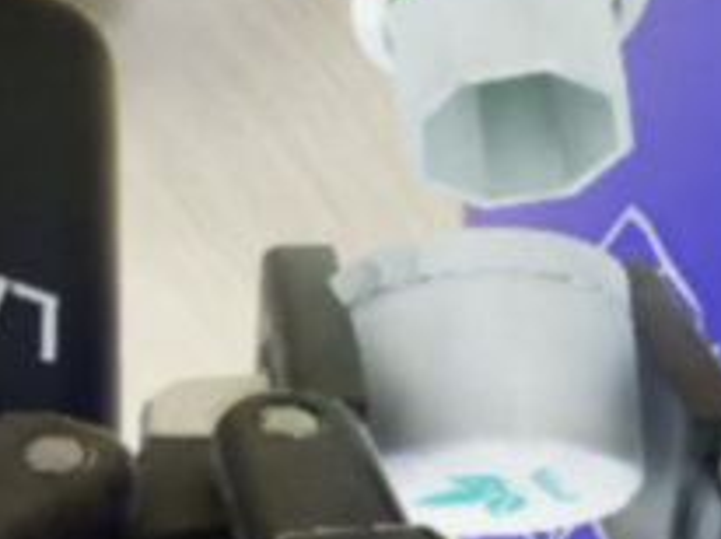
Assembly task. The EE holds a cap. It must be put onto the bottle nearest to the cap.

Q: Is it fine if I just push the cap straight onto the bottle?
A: Not yet. Swing the cap's tail end 2.1° to the right and 7.9° toward the viewer, pivoting on its leading end. Shift the cap 5.9 mm to the right and 2.4 mm toward the viewer. Then slide it straight on.

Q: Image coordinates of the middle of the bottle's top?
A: (516, 139)

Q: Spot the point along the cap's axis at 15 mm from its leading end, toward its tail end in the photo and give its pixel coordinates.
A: (481, 436)

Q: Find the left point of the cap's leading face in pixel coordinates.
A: (323, 303)

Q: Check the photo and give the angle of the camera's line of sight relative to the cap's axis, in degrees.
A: 65.8

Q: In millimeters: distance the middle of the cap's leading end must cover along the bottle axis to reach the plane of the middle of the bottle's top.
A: 16.4 mm

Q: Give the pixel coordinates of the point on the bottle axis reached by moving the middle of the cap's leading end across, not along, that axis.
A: (532, 272)

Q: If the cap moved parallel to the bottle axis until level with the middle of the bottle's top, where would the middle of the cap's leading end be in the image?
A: (460, 160)

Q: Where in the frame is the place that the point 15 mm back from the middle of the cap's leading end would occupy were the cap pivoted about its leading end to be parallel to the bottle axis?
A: (486, 427)
